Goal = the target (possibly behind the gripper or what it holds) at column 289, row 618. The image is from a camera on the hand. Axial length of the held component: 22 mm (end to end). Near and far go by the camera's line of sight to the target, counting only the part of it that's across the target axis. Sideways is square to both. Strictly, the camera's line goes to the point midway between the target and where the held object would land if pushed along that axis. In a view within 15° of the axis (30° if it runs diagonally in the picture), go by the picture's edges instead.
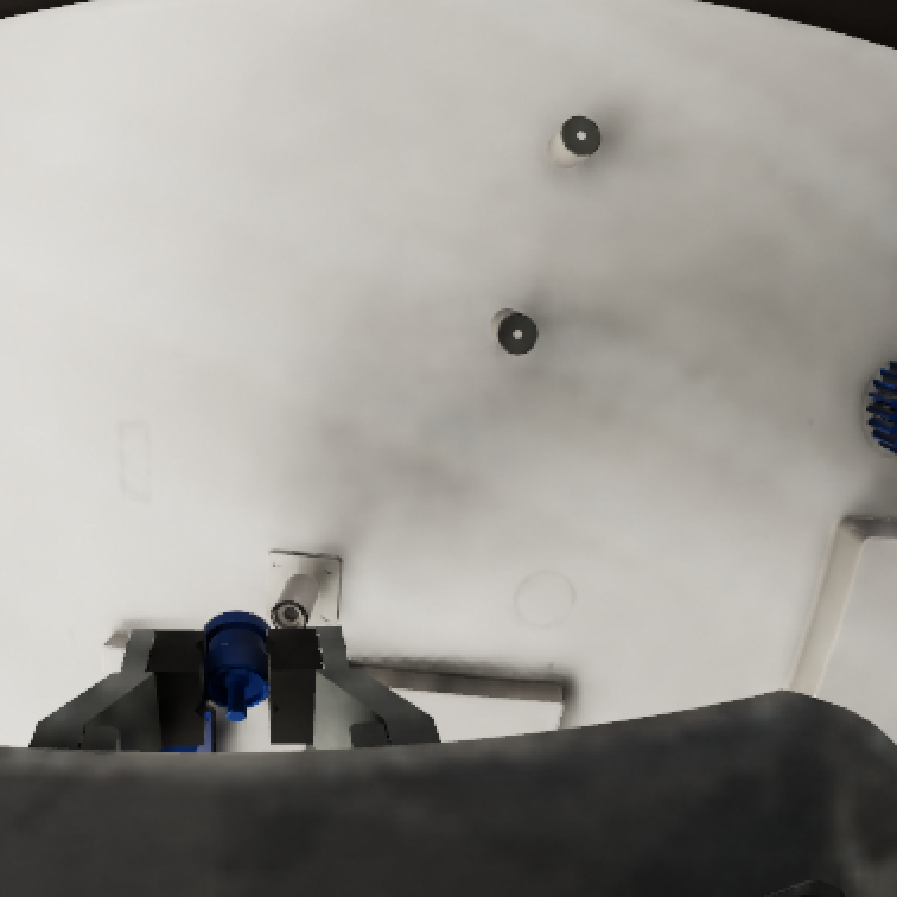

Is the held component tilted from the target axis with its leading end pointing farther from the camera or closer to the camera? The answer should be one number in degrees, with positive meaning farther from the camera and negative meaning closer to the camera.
-9

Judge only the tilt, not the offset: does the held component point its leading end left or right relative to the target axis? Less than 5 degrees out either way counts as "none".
Left

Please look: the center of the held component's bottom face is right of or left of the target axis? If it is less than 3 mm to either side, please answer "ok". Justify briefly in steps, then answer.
Leading end at (237, 634), target at (289, 618)
Gap along the axis ≈ 10.6 mm
Pushed straight on, it lands at (249, 612)
Its miss has a component of 37.8 px left
Scale that way ≈ 4.57 px/mm
Offset = 37.8 / 4.57 = 8.3 mm
Answer: Left

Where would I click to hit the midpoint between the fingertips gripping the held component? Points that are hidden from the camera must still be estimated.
(237, 653)

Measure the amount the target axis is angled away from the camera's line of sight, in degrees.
29 degrees

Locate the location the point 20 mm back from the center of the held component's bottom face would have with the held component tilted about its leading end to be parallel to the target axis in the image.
(208, 685)

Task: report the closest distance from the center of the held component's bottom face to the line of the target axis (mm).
8.8 mm
